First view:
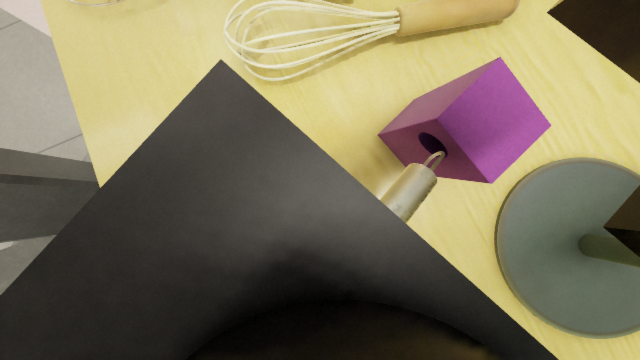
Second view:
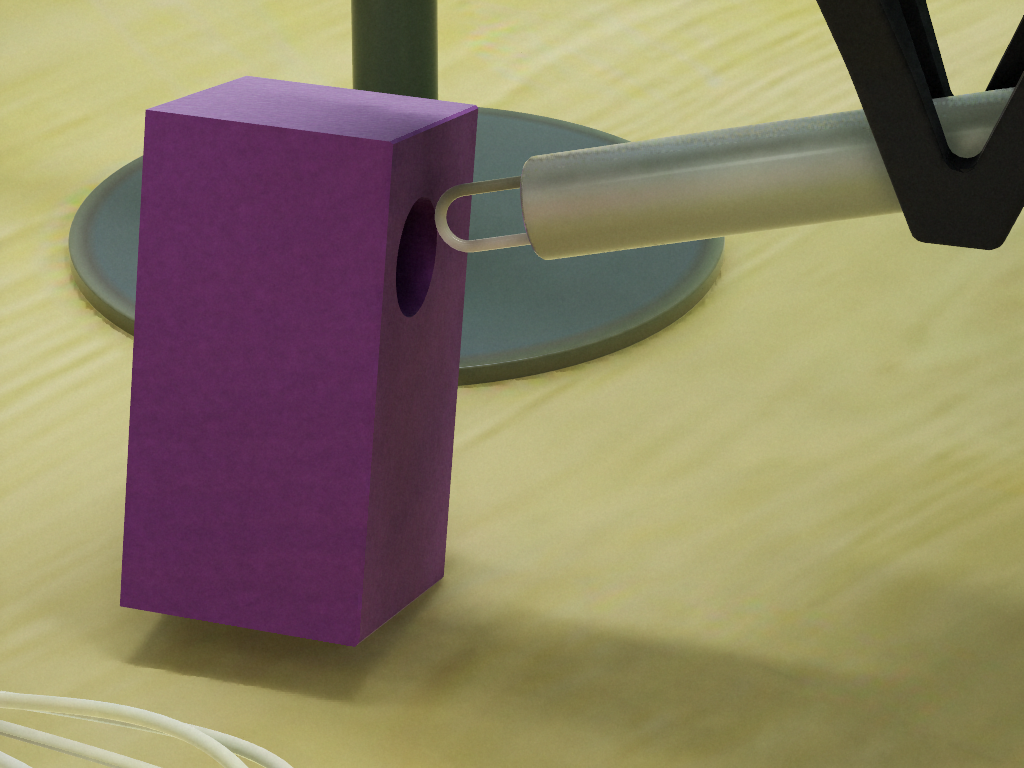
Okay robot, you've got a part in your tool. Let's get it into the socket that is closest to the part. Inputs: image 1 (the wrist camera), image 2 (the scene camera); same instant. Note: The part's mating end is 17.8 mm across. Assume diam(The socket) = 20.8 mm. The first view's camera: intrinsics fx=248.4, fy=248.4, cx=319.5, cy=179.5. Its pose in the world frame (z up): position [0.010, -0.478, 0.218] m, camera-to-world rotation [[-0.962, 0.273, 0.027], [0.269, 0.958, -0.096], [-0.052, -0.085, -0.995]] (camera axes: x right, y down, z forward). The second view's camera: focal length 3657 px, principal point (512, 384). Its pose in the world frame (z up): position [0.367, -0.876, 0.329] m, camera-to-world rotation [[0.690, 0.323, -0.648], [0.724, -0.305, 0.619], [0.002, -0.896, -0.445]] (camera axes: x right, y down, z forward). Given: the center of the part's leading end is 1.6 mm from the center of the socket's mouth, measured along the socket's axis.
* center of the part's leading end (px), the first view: (440, 151)
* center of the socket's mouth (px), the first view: (432, 145)
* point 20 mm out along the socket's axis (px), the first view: (408, 168)
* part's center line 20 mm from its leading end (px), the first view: (420, 176)
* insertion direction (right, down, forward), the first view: [0.72, -0.69, 0.02]
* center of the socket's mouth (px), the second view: (416, 257)
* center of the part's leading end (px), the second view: (435, 222)
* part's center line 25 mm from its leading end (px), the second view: (573, 203)
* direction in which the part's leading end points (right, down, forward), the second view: [-0.94, 0.12, 0.32]
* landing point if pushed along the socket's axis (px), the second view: (426, 221)
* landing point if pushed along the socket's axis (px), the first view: (442, 150)
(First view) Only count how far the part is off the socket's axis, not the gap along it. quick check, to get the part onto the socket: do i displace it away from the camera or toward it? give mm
away from the camera, 3.8 mm
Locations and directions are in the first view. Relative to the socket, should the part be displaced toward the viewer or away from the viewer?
Away from the viewer
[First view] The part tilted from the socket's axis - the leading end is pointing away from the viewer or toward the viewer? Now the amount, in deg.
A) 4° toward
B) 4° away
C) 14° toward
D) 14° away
D
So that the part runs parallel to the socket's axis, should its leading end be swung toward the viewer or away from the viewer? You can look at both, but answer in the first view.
toward
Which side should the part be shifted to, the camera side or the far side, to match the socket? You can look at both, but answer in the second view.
The camera side, 2.7 mm.
